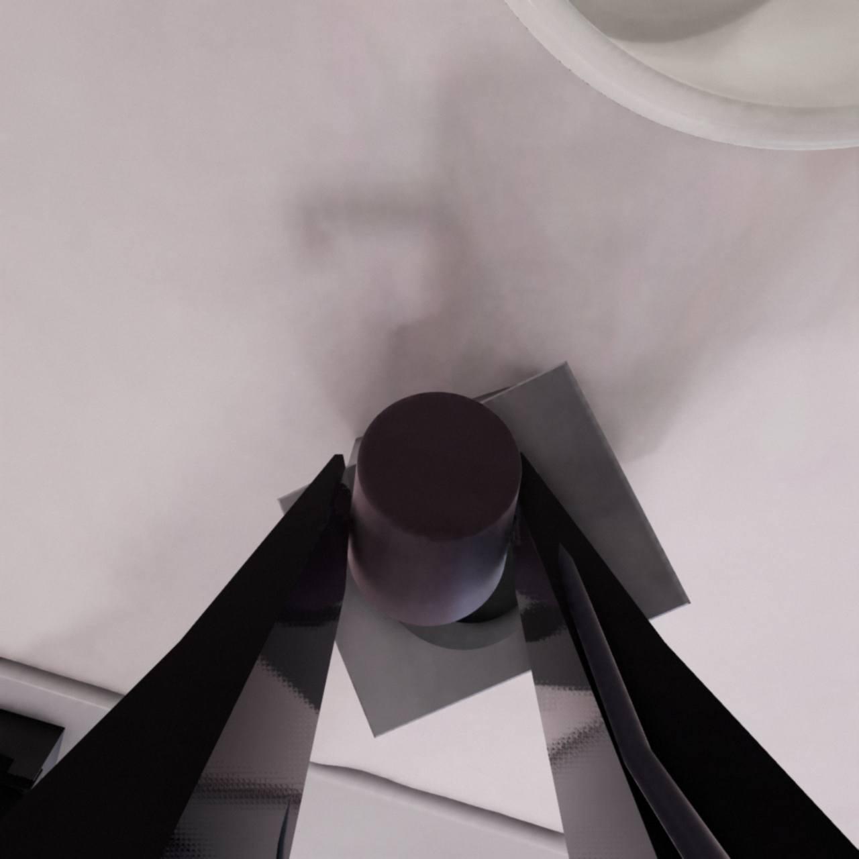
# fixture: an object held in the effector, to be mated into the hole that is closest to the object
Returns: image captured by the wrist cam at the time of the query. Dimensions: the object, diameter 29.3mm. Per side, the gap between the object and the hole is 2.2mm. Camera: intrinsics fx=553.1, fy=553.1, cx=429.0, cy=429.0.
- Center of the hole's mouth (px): (459, 560)
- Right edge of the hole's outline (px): (547, 562)
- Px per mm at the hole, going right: 5.1
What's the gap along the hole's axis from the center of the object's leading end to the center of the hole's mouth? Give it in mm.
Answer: Unclear when looking along the axis: probably 4 to 16 mm. A look from the side would help.
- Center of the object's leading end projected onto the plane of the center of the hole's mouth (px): (432, 539)
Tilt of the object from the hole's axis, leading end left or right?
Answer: Left
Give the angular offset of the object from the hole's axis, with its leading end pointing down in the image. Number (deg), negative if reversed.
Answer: 24
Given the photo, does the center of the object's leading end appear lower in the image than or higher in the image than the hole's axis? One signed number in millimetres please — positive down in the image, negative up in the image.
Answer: -4.0
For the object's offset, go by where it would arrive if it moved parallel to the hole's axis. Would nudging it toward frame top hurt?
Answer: Yes
